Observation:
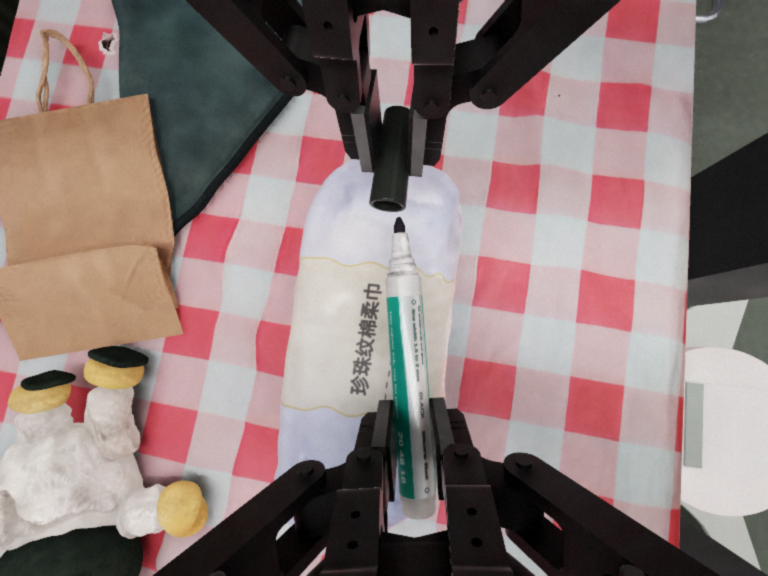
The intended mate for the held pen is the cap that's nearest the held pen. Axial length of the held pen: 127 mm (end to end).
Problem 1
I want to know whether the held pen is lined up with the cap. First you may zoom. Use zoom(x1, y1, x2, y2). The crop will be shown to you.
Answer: zoom(360, 170, 470, 280)
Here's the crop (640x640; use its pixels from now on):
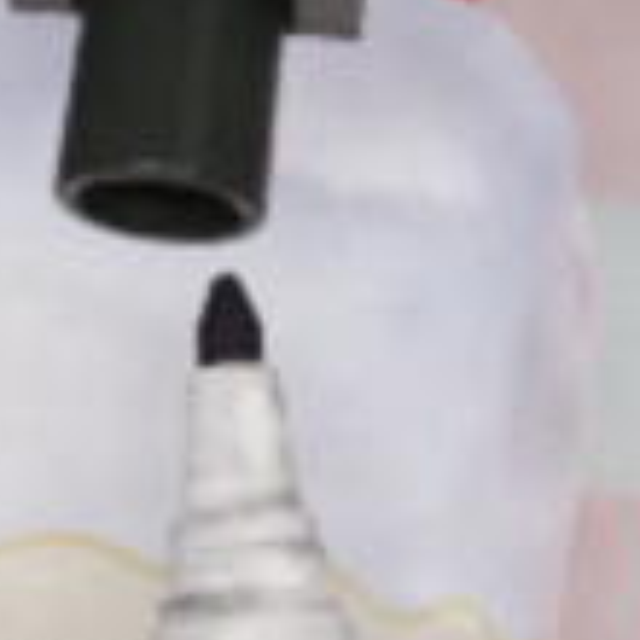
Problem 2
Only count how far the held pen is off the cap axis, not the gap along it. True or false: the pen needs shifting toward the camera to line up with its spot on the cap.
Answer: True
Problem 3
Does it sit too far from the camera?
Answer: Yes.
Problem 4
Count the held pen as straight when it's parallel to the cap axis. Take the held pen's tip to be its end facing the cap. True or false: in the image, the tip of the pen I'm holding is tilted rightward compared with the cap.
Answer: False
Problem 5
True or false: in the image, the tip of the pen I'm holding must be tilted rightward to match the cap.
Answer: True
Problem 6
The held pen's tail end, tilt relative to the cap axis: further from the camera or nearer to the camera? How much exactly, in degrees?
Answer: 3 deg further
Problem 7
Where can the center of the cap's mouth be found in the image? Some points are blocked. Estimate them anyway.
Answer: [159, 209]
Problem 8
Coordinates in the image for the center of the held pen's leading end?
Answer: [225, 275]
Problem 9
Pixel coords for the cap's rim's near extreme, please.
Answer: [161, 180]
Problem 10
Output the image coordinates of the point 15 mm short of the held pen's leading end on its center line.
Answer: [238, 469]
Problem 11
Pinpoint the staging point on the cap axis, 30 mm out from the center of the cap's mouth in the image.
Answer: [109, 598]
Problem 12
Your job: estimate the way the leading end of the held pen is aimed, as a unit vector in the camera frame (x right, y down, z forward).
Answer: [-0.07, -1.00, 0.06]
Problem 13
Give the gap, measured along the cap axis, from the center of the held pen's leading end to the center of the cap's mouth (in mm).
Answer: 4
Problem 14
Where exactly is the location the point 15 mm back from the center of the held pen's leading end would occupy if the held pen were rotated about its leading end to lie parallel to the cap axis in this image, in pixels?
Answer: [201, 466]
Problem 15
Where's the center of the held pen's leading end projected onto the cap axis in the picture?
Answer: [153, 254]
